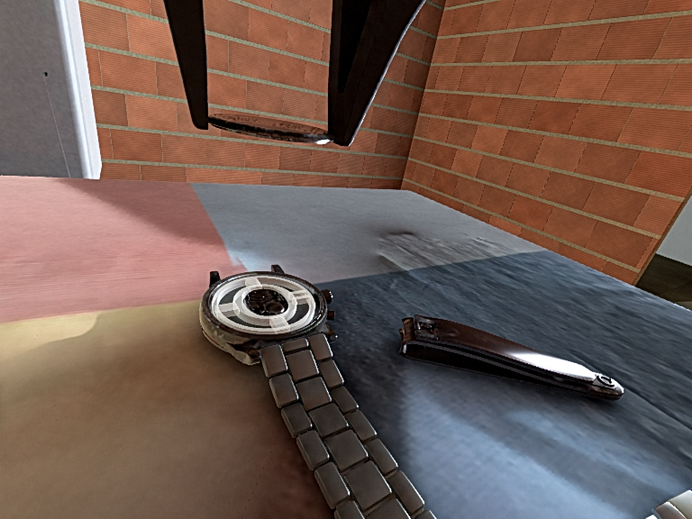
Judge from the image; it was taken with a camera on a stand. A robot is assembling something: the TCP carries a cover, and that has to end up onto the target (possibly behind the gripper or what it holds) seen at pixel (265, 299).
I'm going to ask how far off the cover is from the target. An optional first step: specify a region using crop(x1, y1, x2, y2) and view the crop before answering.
crop(20, 90, 400, 470)
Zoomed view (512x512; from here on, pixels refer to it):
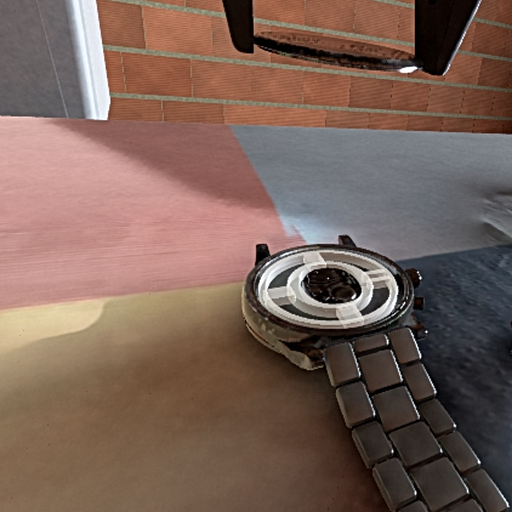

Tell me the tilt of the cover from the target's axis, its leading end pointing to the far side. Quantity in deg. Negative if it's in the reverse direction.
1

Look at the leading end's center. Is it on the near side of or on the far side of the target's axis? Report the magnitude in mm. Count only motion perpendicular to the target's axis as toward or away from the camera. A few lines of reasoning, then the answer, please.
Leading end at (341, 56), target at (331, 281)
Gap along the axis ≈ 56.0 mm
Pushed straight on, it lands at (327, 262)
Its miss has a component of 19.5 px to the far side
Scale that way ≈ 1.9 px/mm
Offset = 19.5 / 1.9 = 10.3 mm
Final answer: far side, 10.3 mm

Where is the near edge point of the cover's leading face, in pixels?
(339, 67)

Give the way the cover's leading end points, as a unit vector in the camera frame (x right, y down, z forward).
[-0.16, 0.89, 0.43]
